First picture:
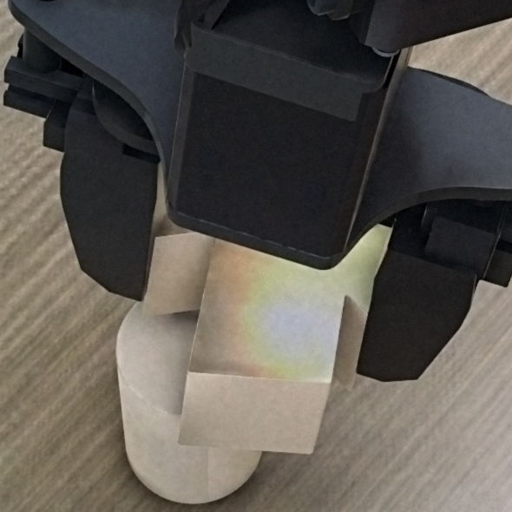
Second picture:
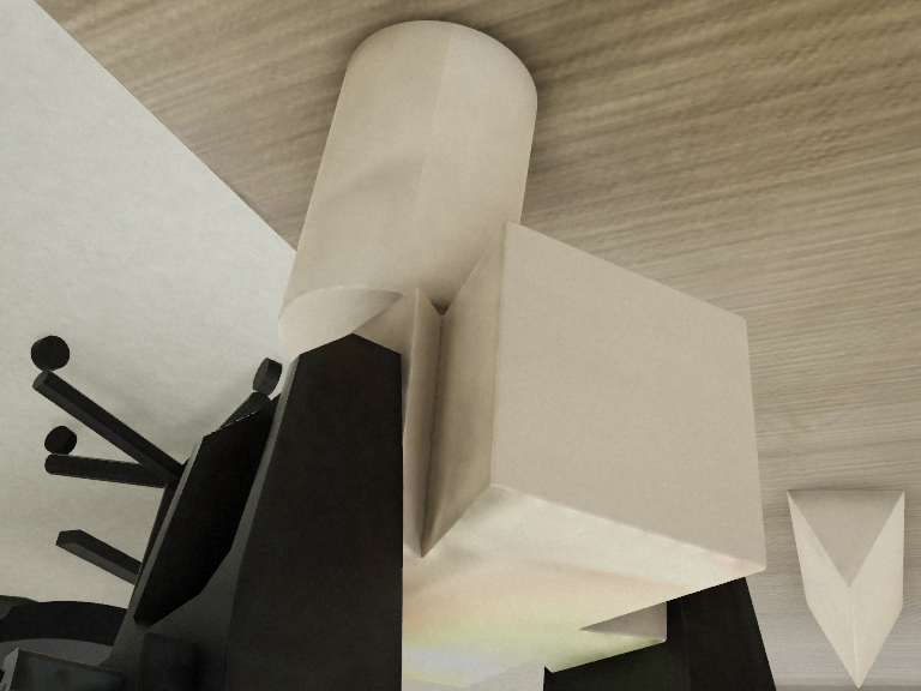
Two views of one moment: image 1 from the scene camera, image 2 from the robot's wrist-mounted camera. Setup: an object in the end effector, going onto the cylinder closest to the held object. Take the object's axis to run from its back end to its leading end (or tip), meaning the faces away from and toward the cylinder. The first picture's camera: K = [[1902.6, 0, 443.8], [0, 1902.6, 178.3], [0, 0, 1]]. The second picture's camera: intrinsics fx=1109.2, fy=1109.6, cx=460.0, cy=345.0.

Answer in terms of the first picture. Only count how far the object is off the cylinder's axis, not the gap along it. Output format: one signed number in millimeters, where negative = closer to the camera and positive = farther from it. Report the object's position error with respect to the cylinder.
5.7

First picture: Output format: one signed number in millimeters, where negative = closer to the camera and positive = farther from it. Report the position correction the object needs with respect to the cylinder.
-5.7

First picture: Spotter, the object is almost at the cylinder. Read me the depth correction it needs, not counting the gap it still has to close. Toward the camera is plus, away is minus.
+5.7 mm

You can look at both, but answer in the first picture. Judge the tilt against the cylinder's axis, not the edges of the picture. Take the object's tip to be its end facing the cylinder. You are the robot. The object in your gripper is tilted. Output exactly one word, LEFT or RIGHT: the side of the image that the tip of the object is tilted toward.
LEFT

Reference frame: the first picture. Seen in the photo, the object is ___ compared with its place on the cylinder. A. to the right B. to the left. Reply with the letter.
A

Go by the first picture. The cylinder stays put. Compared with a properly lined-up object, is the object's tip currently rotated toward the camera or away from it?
The tip is rotated 2° toward the camera.

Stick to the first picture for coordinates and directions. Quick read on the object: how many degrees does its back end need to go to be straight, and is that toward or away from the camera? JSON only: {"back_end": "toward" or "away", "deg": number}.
{"back_end": "toward", "deg": 2}

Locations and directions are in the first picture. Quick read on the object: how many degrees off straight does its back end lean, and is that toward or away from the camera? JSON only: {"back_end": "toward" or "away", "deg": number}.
{"back_end": "away", "deg": 2}
